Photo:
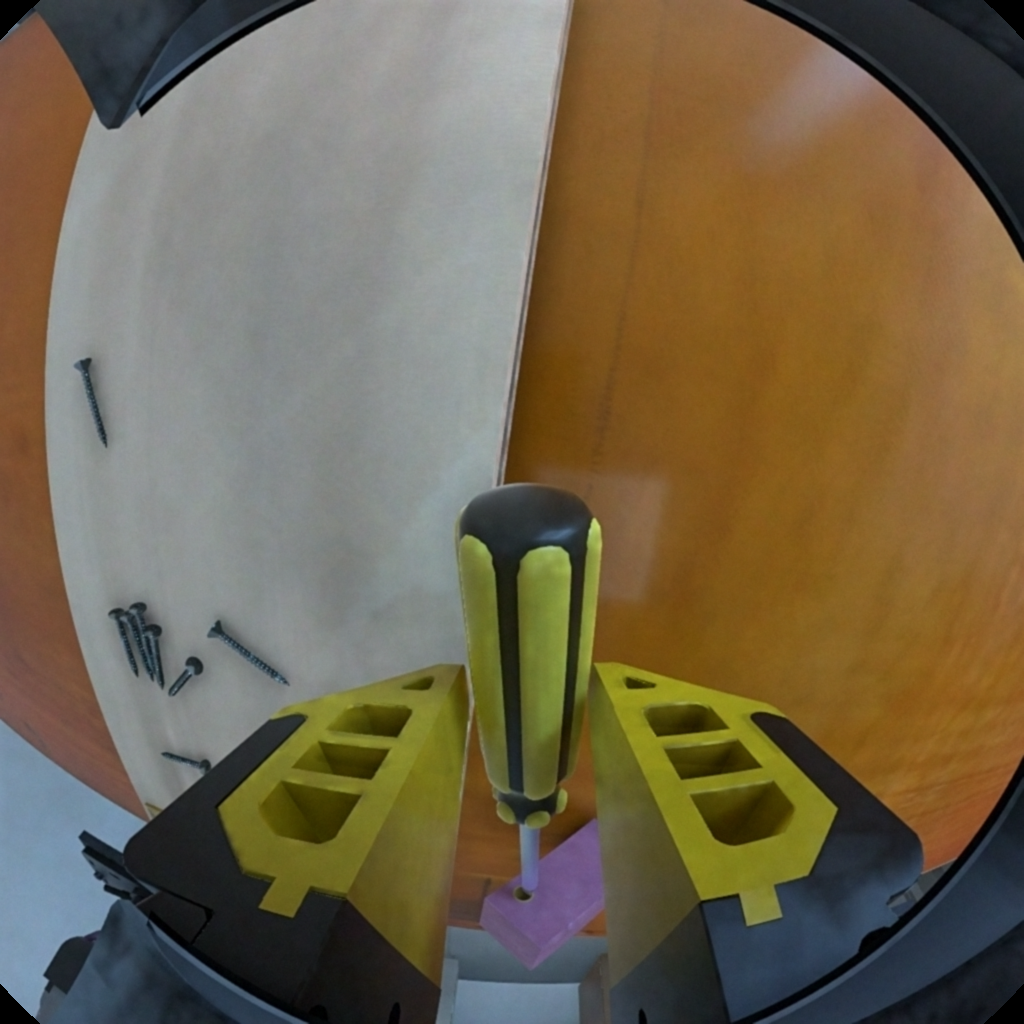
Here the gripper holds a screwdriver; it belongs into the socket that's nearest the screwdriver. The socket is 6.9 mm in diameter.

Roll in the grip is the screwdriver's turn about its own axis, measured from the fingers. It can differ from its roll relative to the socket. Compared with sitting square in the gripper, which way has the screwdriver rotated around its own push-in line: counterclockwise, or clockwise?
It has rotated clockwise, by 31 degrees.
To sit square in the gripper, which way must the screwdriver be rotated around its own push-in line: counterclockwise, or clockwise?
It must be rotated counterclockwise, by 31 degrees.
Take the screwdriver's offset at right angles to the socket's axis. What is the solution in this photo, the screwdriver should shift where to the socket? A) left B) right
A
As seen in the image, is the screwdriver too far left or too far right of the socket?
Too far right
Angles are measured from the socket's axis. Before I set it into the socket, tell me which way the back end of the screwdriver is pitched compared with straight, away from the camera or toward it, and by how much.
Toward the camera by 13°
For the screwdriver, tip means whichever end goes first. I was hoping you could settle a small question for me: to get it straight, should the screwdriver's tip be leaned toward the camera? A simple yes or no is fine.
Yes
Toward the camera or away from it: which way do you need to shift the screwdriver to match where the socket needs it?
Away
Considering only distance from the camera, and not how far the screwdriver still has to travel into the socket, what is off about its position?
It is too close to the camera
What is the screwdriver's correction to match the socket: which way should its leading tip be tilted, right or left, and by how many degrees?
Left, 5 degrees
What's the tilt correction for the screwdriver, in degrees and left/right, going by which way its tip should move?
5° left
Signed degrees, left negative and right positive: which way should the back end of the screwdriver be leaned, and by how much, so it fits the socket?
+5°
